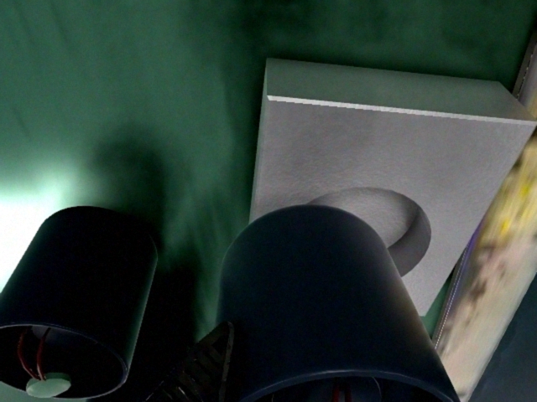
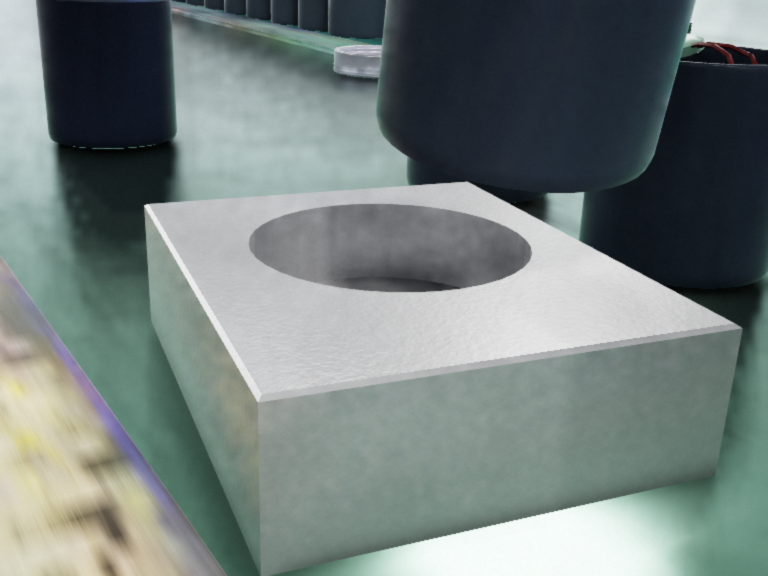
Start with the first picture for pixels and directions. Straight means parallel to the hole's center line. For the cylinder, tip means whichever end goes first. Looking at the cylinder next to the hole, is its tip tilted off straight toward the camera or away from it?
Its tip is tilted off away from the camera.
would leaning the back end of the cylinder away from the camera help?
yes
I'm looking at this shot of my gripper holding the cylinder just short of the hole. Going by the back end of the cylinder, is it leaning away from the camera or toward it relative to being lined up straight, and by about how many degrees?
Toward the camera, 10.6°
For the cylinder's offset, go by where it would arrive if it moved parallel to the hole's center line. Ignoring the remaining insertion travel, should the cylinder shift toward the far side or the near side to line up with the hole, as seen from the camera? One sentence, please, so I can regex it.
It should shift toward the far side.
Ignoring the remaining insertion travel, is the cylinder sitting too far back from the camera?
No.
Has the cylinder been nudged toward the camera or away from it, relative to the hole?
Toward it
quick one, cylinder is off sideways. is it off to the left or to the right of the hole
to the left
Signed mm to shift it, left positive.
-21 mm
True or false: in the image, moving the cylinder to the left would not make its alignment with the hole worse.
False
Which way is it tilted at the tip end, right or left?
left
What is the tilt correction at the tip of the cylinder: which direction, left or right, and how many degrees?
Right, 3.8°
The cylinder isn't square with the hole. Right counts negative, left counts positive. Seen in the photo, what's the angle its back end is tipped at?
-3.8°
